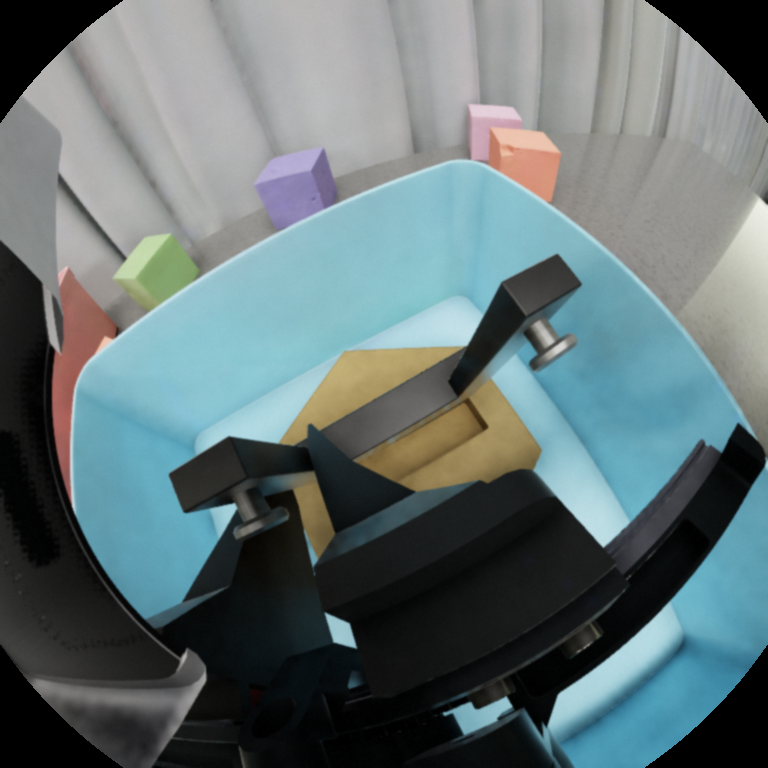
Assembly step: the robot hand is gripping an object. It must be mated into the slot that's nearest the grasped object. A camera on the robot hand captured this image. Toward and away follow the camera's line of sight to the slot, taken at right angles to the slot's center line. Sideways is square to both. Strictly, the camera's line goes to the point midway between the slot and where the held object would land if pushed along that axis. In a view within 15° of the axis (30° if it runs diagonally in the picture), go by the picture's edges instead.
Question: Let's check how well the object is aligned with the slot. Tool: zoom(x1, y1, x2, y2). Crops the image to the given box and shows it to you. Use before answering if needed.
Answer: zoom(130, 120, 580, 570)
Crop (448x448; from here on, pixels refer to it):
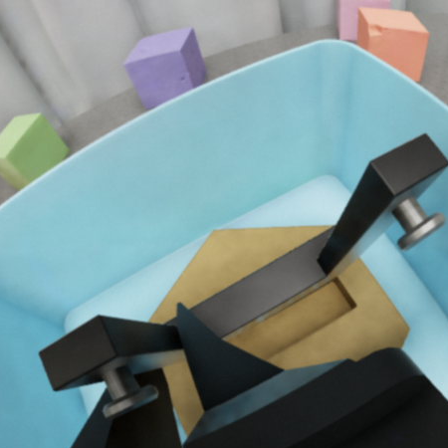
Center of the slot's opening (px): [270, 333]
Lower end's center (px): [260, 302]
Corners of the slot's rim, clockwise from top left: [184, 355], [334, 273], [357, 306], [201, 393]
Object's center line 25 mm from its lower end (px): [258, 296]
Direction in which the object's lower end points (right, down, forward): [0.06, 0.23, 0.97]

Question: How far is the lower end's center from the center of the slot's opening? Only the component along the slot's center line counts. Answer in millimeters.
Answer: Unclear when looking along the axis: about 0 to 17 mm. A side view would settle it.
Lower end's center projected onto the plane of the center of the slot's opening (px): [263, 309]

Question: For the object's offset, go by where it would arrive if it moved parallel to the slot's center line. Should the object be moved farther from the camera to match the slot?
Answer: No

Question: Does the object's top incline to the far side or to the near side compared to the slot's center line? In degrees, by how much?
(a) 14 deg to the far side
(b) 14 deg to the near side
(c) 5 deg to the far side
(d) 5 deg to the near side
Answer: b

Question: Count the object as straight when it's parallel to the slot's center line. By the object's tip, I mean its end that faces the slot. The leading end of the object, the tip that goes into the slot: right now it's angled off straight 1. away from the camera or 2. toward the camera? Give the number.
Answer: 1
